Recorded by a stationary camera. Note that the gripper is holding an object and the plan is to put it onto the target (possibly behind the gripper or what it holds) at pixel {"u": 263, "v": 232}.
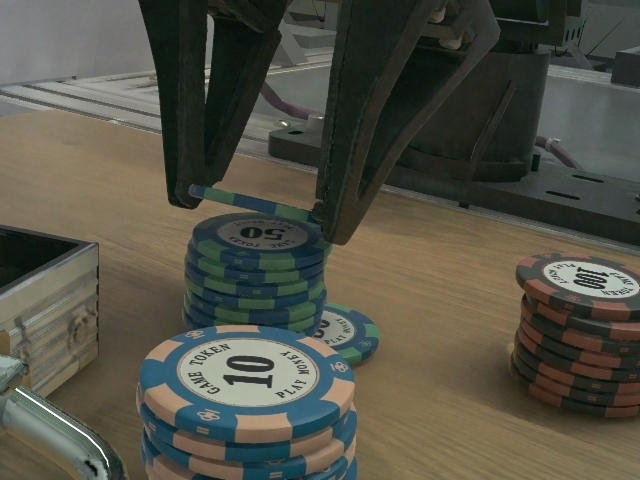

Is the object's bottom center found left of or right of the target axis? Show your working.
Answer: Bottom at (259, 211), target at (263, 232)
Gap along the axis ≈ 7.2 mm
Pushed straight on, it lands at (257, 236)
Its miss has a component of 5.6 px left
Scale that way ≈ 3.57 px/mm
Offset = 5.6 / 3.57 = 1.6 mm
So: Left
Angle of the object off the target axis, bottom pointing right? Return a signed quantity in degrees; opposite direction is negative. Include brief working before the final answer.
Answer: Bottom at (259, 211)
10 mm back along its center line: (267, 176)
If it were straight, that would be at (261, 176)
The difference has a component of 5.7 px right
At about 3.66 px/mm, that's 5.7 / 3.66 = 1.6 mm
Its upper end leans asin(1.6 / 10) = 9° that way, so its bottom points left
So: -9
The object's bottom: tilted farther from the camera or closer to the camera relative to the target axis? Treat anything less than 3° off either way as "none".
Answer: Closer
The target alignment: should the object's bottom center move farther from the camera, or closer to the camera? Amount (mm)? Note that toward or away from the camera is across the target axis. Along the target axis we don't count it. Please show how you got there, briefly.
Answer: Bottom at (259, 211), target at (263, 232)
Gap along the axis ≈ 7.2 mm
Pushed straight on, it lands at (257, 236)
Its miss has a component of 4.0 px closer to the camera
Scale that way ≈ 1.18 px/mm
Offset = 4.0 / 1.18 = 3.4 mm
So: 3.4 mm farther
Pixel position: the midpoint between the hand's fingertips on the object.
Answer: (256, 218)
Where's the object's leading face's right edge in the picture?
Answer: (329, 228)
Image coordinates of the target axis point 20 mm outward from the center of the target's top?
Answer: (268, 164)
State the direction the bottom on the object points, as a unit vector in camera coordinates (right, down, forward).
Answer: [-0.23, 0.97, 0.01]
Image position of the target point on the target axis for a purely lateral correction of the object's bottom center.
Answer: (265, 208)
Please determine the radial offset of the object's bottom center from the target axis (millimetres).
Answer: 3.8
